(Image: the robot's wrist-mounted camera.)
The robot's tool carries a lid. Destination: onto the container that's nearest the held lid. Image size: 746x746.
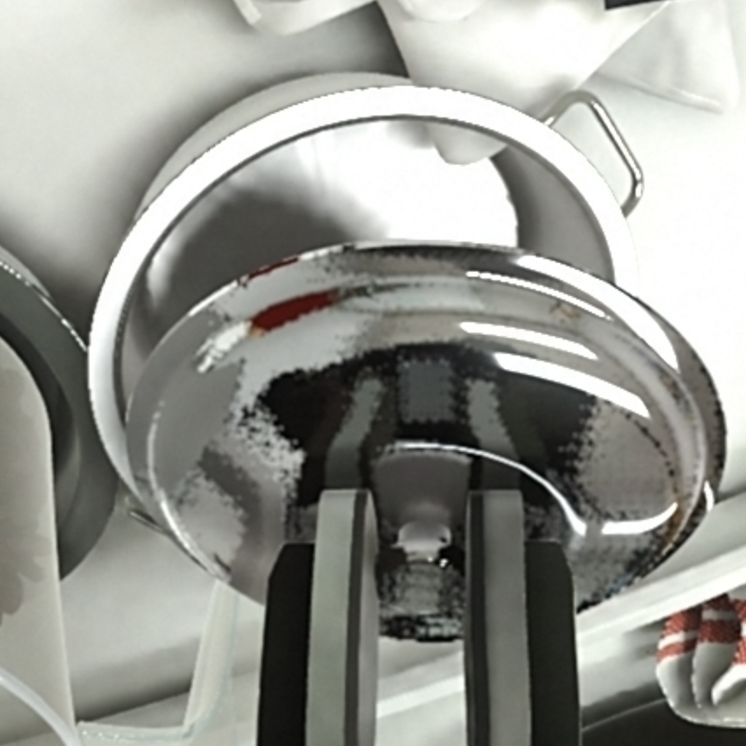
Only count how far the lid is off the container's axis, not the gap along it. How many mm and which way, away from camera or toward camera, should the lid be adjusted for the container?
9.0 mm toward the camera.

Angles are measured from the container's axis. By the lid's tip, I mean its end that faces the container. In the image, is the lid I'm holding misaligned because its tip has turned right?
Yes

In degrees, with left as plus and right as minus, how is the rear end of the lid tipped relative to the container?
+20°

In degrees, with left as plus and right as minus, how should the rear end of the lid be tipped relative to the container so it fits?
-20°

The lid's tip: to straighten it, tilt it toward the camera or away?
Away, by 2°.

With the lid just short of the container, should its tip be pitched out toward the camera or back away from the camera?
Back away from the camera
